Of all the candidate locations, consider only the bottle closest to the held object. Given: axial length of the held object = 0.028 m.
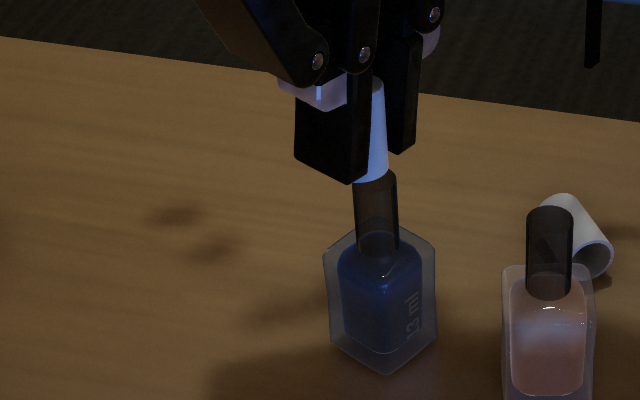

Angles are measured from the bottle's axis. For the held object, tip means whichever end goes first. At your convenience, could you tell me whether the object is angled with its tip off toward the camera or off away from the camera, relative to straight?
Toward

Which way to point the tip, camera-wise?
Away from the camera.

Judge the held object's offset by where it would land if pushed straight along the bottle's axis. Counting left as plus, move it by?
-4.0 mm

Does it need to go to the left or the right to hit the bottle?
right

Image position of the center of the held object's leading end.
(359, 168)

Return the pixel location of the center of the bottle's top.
(373, 179)

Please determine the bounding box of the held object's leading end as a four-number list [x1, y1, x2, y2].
[329, 153, 388, 183]

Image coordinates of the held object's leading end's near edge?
(360, 183)

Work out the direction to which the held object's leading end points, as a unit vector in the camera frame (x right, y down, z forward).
[0.07, 0.85, 0.52]

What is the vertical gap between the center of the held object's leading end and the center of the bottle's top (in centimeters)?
0.46 cm

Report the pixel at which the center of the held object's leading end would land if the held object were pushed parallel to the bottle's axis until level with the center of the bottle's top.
(360, 180)
